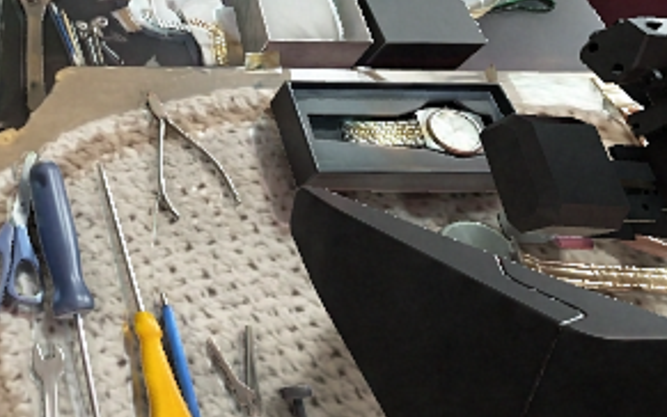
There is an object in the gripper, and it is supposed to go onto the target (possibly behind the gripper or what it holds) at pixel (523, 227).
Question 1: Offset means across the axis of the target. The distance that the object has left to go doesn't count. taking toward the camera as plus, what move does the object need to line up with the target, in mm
+4.2 mm
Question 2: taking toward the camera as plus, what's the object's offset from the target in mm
-4.2 mm
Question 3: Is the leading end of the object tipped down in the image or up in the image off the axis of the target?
down
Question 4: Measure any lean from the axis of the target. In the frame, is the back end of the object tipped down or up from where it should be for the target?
up
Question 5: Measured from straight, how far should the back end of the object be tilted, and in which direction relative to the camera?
13°, toward the camera
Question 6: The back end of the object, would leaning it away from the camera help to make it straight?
No
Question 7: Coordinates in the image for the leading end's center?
[553, 227]
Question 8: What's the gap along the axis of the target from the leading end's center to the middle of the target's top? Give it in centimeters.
1.48 cm
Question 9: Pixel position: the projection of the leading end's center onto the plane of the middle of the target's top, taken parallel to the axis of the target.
[535, 233]
